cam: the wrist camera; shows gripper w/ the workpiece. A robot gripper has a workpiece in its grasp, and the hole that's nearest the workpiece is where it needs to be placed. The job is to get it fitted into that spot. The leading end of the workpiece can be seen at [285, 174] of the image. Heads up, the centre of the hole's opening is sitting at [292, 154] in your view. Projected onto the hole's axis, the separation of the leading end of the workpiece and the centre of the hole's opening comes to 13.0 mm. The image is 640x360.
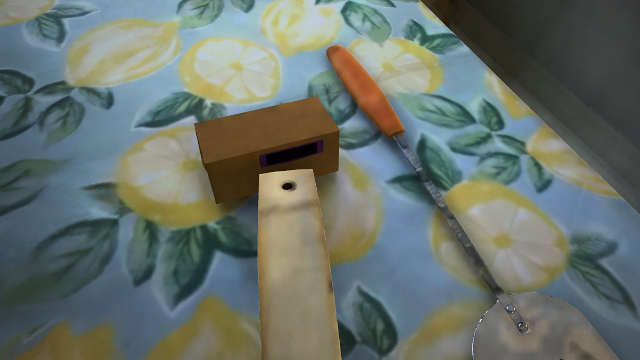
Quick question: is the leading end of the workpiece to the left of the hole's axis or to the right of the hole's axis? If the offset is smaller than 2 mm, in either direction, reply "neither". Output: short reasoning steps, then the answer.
Leading end at [285, 174], hole at [292, 154]
Gap along the axis ≈ 13.0 mm
Pushed straight in, it lands at [277, 158]
Its miss has a component of 15.0 px to the left
Scale that way ≈ 1.96 px/mm
Offset = 15.0 / 1.96 = 7.7 mm
Final answer: Left

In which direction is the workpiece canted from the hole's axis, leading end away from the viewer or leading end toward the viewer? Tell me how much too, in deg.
Away, 10°

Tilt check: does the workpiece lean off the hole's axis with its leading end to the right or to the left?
Right

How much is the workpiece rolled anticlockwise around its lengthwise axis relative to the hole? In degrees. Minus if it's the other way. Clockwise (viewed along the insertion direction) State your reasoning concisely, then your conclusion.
Across its leading end, its midline runs from [259, 177] to [310, 172]
Matched to the hole, that would run from [259, 177] to [310, 172]
So it's rolled about 0°
Final answer: 0

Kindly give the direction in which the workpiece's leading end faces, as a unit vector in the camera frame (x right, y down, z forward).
[-0.12, -0.60, 0.79]

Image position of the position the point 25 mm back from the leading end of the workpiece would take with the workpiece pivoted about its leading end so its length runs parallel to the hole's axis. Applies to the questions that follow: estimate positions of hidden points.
[302, 210]
